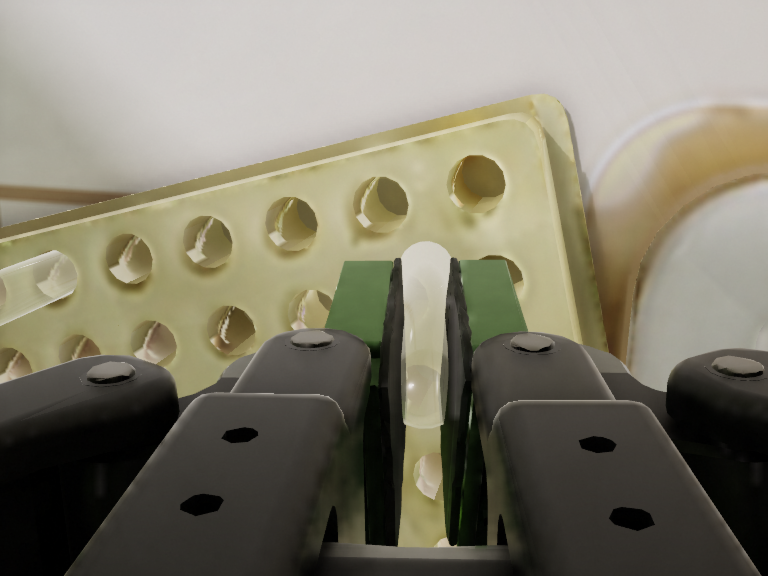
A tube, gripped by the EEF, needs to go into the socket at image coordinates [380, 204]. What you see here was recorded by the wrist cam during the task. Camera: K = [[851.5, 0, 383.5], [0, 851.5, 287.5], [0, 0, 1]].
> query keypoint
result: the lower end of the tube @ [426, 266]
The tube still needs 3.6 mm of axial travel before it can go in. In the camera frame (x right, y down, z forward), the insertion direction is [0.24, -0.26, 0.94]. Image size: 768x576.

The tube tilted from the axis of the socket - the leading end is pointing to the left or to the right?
Left

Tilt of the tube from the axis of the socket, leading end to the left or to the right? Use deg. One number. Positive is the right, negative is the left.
-10.9

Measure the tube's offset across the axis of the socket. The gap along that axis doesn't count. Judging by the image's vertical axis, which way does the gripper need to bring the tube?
Up

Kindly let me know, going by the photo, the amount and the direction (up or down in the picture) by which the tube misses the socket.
Down, 12 mm

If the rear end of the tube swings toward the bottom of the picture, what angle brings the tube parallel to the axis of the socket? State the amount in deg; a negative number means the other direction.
-0.4

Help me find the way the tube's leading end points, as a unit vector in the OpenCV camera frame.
[0.05, -0.27, 0.96]

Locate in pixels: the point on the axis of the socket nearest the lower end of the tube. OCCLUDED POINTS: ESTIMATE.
[376, 207]

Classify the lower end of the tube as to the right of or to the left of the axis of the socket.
Right
